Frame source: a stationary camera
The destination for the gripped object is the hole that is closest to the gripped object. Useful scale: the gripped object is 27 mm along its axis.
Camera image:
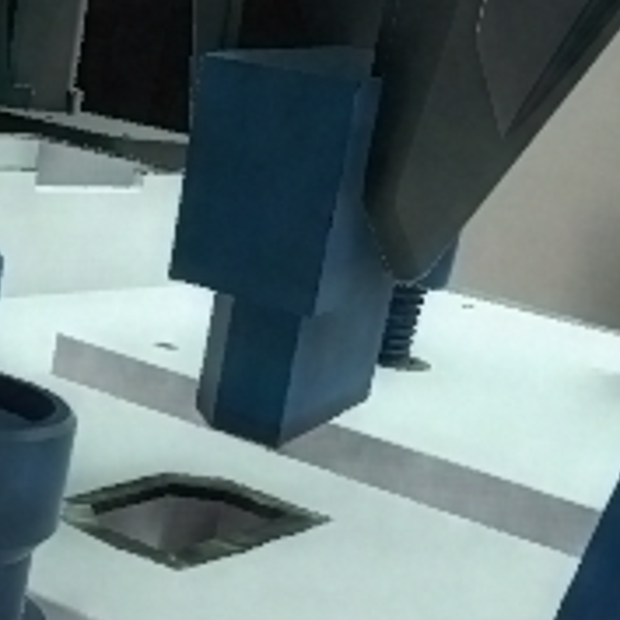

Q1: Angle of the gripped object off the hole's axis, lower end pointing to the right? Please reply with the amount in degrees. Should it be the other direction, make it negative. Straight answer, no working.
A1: +2
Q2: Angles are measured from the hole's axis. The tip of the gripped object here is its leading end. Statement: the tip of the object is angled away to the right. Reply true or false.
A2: true
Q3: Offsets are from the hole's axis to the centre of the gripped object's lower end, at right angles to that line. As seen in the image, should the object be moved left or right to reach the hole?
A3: Left
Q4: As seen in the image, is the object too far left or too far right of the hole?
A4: Too far right
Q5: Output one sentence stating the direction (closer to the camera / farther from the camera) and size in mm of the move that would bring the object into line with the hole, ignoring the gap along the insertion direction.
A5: Move it 5.9 mm closer to the camera.
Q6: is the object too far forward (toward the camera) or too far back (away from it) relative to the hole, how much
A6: too far back, 5.9 mm
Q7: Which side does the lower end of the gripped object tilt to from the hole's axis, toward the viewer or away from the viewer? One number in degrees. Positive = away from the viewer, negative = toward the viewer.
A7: +5
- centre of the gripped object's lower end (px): (275, 407)
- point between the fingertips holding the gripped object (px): (308, 221)
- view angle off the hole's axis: 72 degrees
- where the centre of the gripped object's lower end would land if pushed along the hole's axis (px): (253, 505)
